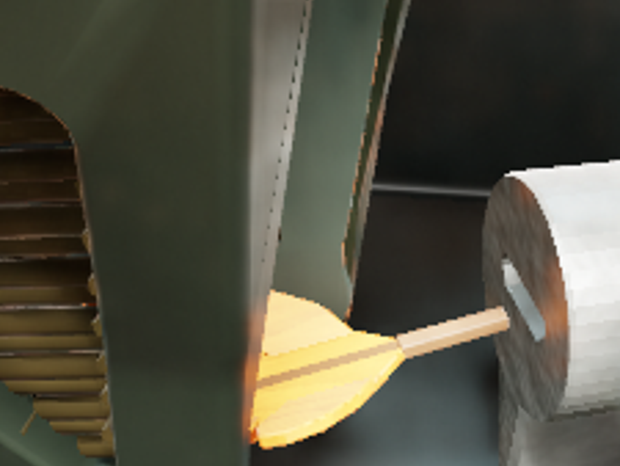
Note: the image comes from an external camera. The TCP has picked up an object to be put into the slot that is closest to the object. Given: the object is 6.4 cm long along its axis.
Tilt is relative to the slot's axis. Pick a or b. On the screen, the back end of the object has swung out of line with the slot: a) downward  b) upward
a

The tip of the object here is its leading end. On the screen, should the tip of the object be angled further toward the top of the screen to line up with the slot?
No

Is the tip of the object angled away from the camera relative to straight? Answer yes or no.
no

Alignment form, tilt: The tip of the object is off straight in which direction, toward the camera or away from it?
The tip is off straight by 5° toward the camera.

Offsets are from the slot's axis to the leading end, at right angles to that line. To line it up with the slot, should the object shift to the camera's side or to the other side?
the other side

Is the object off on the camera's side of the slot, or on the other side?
the camera's side

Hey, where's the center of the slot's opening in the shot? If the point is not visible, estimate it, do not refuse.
(522, 299)

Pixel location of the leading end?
(506, 317)

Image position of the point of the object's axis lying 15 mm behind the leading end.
(381, 352)

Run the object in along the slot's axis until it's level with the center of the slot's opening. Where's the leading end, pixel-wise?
(529, 313)
